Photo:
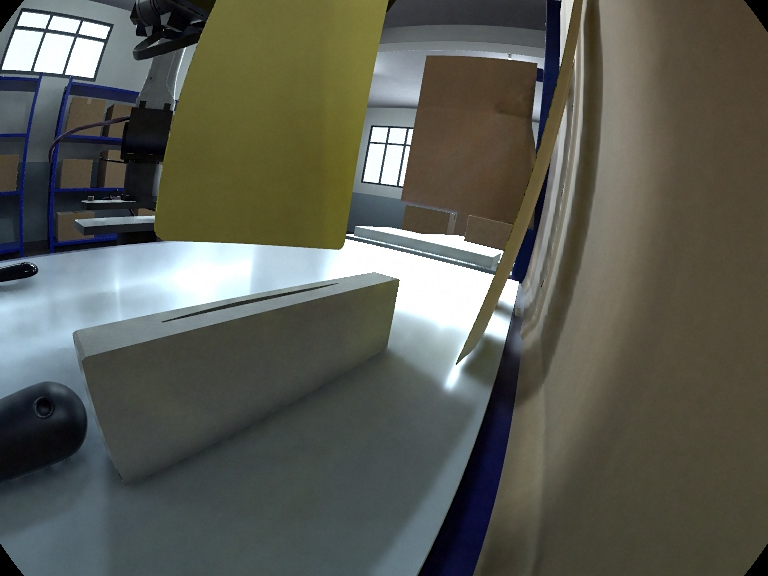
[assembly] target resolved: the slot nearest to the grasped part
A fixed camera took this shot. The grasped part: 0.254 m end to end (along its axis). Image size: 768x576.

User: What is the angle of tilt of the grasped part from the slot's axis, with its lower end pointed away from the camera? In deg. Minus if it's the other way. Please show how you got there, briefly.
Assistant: If it were straight, the grasped part would be seen about 81° from end-on
It's seen about 87° from end-on
Its top leans 87 - 81 = 6° away from the camera, so its lower end points toward the camera
Answer: -6

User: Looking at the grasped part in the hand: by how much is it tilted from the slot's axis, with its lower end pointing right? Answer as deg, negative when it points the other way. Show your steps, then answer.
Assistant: Lower end at (270, 245)
50 mm back along its center line: (299, 89)
If it were straight, that would be at (297, 83)
The difference has a component of 3.0 px right
At about 3.22 px/mm, that's 3.0 / 3.22 = 0.9 mm
Its top leans asin(0.9 / 50) = 1° that way, so its lower end points left
Answer: -1

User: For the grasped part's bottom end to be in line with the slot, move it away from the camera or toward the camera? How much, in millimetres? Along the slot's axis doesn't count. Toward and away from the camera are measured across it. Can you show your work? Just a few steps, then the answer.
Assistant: Lower end at (270, 245), slot at (267, 297)
Gap along the axis ≈ 17.8 mm
Pushed straight in, it lands at (265, 301)
Its miss has a component of 4.2 px toward the camera
Scale that way ≈ 1.02 px/mm
Offset = 4.2 / 1.02 = 4.1 mm
Answer: away, 4.1 mm

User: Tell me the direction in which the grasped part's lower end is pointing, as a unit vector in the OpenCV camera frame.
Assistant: [-0.15, 0.98, 0.14]

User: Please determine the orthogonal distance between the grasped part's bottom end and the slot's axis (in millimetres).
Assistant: 4.2 mm

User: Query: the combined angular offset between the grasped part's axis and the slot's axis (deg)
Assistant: 6°
